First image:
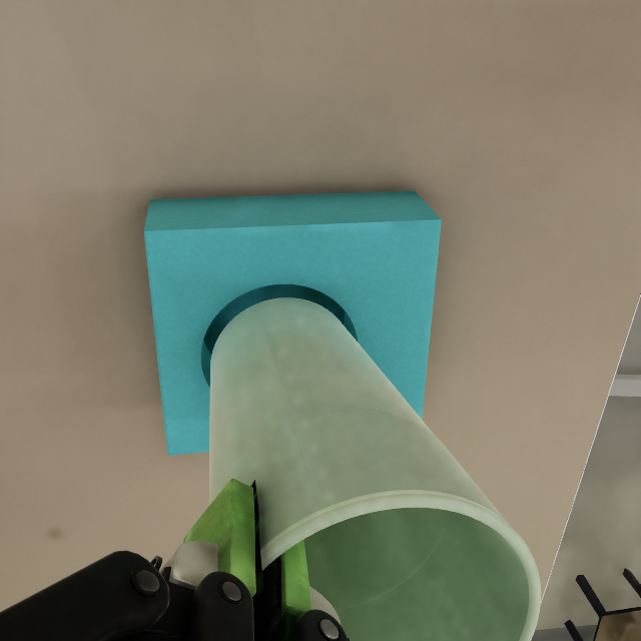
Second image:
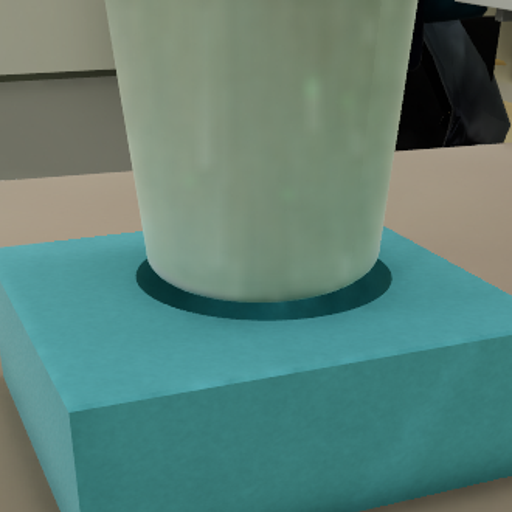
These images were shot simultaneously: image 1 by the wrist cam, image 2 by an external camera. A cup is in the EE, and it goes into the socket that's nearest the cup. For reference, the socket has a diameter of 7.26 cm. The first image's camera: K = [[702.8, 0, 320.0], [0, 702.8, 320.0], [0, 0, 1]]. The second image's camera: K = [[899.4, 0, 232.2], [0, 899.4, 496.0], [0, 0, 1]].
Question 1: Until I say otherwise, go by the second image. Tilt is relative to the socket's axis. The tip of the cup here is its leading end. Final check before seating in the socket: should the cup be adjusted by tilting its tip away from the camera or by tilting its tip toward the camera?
It should be adjusted by tilting its tip 5° toward the camera.

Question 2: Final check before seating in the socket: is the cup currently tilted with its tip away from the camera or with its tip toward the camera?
It is tilted with its tip 5° away from the camera.
